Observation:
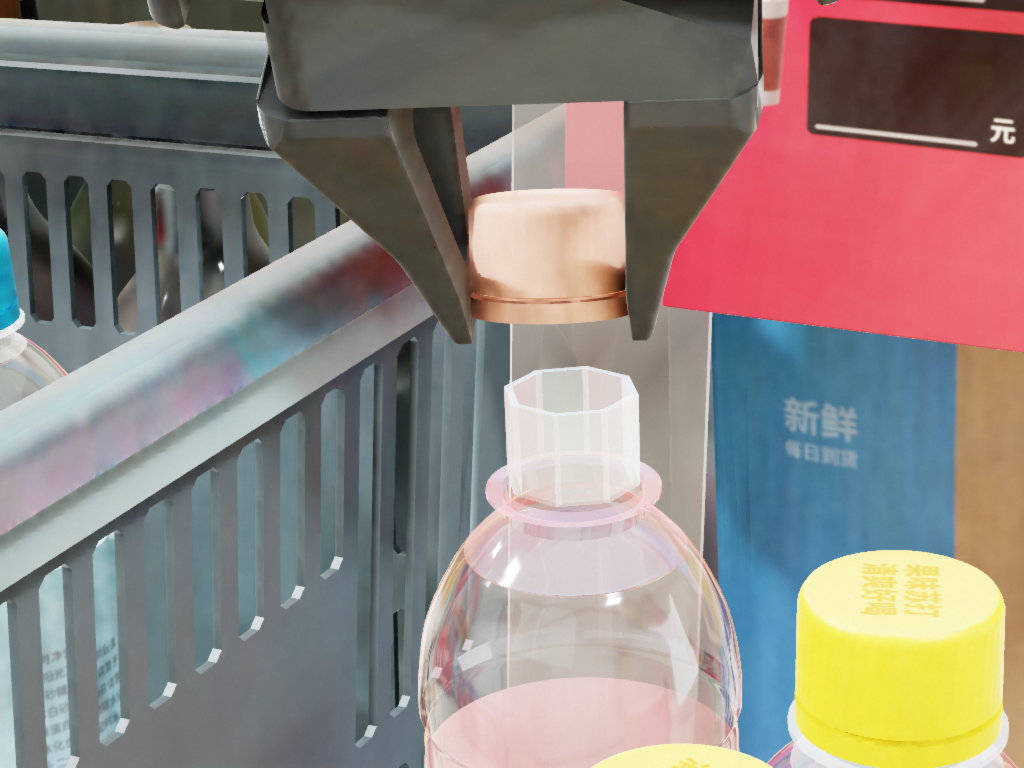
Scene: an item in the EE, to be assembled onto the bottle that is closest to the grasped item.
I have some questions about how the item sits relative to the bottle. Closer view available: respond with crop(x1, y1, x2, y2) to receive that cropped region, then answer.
crop(350, 100, 750, 500)
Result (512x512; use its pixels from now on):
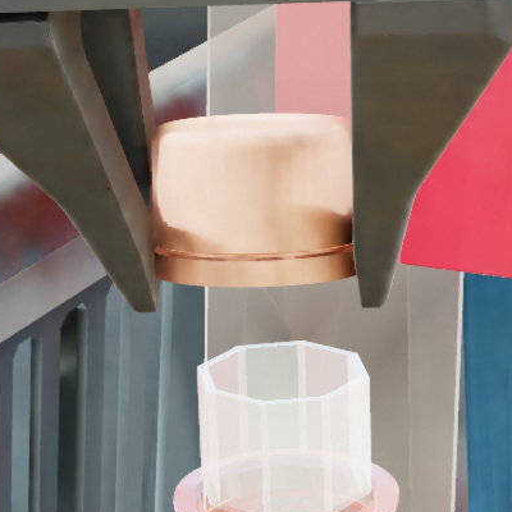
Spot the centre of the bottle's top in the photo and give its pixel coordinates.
(282, 372)
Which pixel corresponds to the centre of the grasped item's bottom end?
(259, 270)
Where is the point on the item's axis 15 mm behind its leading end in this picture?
(256, 162)
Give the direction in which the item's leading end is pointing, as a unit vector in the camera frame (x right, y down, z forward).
[0.03, 0.98, 0.18]
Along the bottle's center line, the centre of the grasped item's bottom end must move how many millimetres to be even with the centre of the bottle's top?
12.5 mm
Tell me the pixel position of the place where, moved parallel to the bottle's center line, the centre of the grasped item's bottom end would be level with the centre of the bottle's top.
(262, 354)
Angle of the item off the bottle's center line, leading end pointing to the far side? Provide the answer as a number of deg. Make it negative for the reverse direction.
-11
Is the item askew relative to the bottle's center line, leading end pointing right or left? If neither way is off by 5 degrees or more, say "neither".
neither
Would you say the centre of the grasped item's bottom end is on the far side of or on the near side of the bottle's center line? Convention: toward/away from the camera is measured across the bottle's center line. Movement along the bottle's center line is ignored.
Far side
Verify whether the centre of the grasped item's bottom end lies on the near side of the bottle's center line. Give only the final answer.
No
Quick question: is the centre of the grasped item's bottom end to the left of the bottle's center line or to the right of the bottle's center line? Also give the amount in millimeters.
2.7 mm left
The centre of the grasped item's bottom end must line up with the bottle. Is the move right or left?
Right
